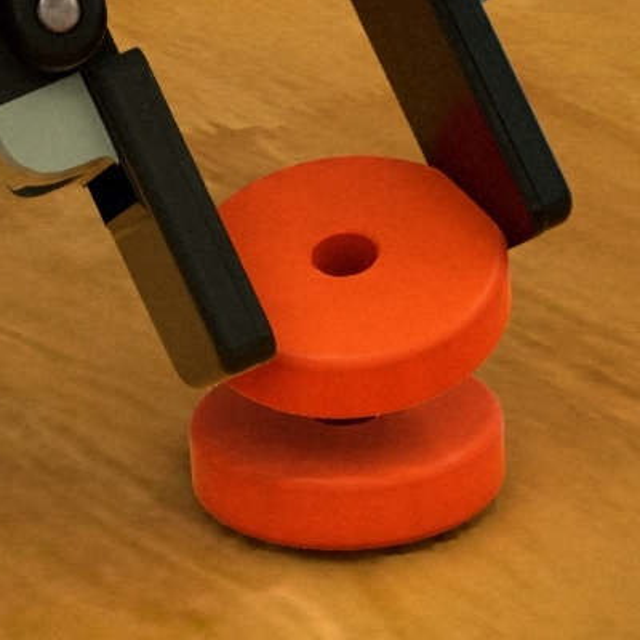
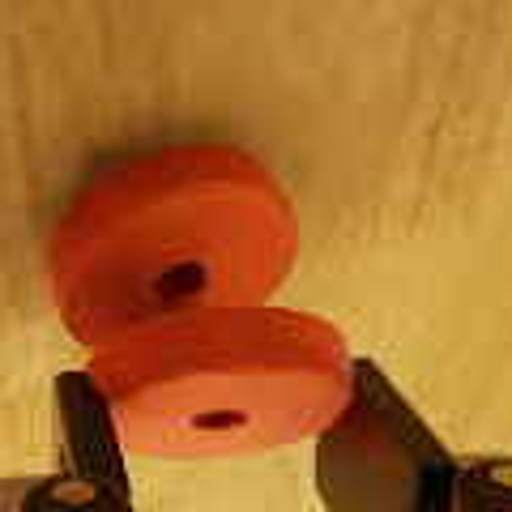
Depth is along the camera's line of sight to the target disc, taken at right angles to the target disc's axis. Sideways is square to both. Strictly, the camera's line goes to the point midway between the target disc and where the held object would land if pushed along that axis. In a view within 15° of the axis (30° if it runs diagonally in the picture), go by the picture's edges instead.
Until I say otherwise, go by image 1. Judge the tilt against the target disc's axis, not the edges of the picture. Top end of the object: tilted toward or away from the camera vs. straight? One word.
toward
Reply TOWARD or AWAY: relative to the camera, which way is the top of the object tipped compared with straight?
TOWARD
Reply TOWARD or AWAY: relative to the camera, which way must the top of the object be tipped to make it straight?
AWAY
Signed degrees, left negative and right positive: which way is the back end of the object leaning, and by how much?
-3.2°
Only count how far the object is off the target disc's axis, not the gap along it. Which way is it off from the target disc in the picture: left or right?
Right
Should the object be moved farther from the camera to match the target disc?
Yes
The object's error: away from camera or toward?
Toward the camera.
